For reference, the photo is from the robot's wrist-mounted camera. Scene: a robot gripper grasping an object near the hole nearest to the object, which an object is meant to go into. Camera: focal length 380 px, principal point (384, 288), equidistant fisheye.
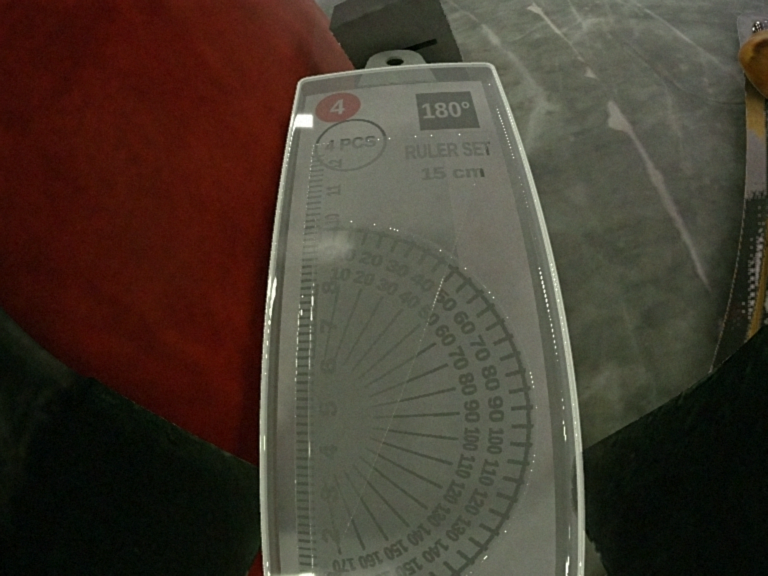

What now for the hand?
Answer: Twist the object 18.4° counterclockwise, as seen from its tail end. Shift the object 4.2 mm right and 2.2 mm away from the camera. Then slide it straight in.
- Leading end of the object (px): (394, 51)
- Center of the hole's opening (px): (405, 51)
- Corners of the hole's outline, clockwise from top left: (372, 59), (435, 37), (438, 43), (375, 64)
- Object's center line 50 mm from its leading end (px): (400, 136)
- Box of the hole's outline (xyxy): [372, 37, 438, 64]
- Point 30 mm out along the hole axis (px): (409, 92)
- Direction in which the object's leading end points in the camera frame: [-0.02, -0.93, 0.38]
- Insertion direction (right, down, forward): [-0.01, -0.91, 0.41]
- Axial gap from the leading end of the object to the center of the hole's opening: 3.5 mm
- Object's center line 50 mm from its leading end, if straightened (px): (399, 132)
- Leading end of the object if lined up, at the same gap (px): (405, 55)
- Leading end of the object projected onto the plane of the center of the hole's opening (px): (394, 47)
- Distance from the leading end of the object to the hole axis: 4.7 mm
